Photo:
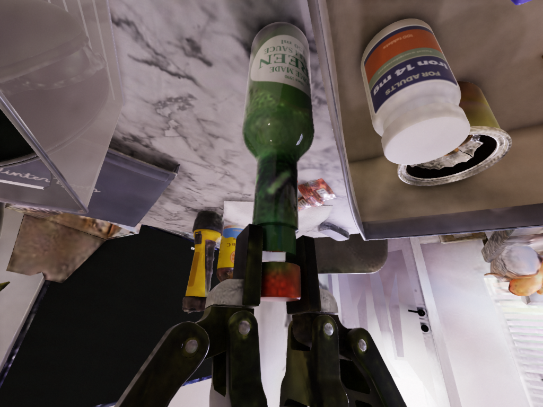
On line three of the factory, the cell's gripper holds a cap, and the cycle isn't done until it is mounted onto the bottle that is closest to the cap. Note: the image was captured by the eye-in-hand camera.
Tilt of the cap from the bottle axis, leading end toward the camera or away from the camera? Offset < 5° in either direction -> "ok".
ok

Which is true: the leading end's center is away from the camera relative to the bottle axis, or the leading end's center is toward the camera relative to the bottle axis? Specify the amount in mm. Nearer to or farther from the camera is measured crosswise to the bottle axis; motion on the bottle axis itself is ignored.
Hard to tell from this view: probably between 3 mm toward and 8 mm away. A closer look or another angle would help.

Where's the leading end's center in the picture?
[274, 267]

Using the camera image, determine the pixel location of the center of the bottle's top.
[274, 256]

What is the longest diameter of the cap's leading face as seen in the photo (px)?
51 px

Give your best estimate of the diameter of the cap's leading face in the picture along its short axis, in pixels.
11 px

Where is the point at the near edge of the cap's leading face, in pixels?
[274, 261]

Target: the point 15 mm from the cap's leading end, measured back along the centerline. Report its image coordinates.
[274, 298]

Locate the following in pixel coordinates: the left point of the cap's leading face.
[249, 266]

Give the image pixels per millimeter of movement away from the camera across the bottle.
0.4

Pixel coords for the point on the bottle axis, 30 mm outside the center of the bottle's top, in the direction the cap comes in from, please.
[272, 321]

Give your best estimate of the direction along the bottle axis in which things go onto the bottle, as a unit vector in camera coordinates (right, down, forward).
[0.04, -0.90, 0.44]

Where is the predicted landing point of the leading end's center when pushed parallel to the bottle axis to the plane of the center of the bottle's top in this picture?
[275, 256]
